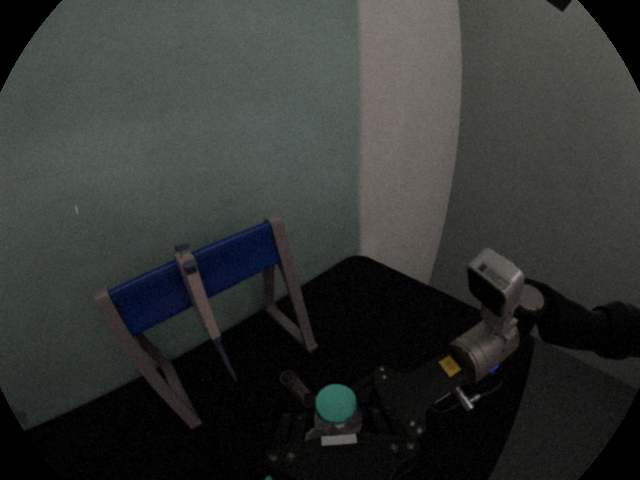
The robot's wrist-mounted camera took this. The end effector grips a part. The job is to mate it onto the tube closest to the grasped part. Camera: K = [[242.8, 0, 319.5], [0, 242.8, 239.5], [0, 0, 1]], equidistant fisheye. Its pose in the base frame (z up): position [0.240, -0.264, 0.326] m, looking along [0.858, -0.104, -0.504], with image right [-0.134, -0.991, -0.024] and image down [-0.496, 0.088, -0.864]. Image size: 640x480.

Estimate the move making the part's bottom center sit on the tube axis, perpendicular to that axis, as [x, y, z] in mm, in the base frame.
[-6.1, -9.9, 0.0]
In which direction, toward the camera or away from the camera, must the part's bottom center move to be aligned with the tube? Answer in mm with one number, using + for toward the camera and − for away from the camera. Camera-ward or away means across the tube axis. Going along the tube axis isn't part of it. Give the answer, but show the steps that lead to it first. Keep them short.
Bottom at [335, 405], tube at [347, 417]
Gap along the axis ≈ 20.9 mm
Pushed straight on, it lands at [334, 413]
Its miss has a component of 2.7 px away from the camera
Scale that way ≈ 0.99 px/mm
Offset = 2.7 / 0.99 = 2.7 mm
Final answer: +2.7
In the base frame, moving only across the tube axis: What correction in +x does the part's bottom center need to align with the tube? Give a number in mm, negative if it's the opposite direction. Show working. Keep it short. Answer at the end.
Move right ≈ 11.3 mm, along [-0.31, -0.95, 0.00]
Move away from the camera ≈ -2.7 mm, along [0.95, -0.31, 0.00]
x: 11.3 × -0.31 + -2.7 × 0.95 = -6.1 mm
Final answer: -6.1
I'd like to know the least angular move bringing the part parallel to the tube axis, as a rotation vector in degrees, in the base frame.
[2, 10, 0]
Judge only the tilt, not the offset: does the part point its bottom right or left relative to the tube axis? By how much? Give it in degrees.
left, 1°
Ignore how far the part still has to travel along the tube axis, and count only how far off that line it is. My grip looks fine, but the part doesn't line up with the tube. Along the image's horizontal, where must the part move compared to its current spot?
To the right of it.
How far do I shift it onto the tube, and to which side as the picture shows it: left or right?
11.3 mm to the right
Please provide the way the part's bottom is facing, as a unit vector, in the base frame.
[0.18, -0.03, -0.98]
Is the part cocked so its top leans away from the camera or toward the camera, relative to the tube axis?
toward
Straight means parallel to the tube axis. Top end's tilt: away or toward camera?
toward
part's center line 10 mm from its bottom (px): [335, 403]
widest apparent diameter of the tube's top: 32 px
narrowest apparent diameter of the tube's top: 28 px
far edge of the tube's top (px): [349, 403]
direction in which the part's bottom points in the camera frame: [0.03, 0.76, 0.65]
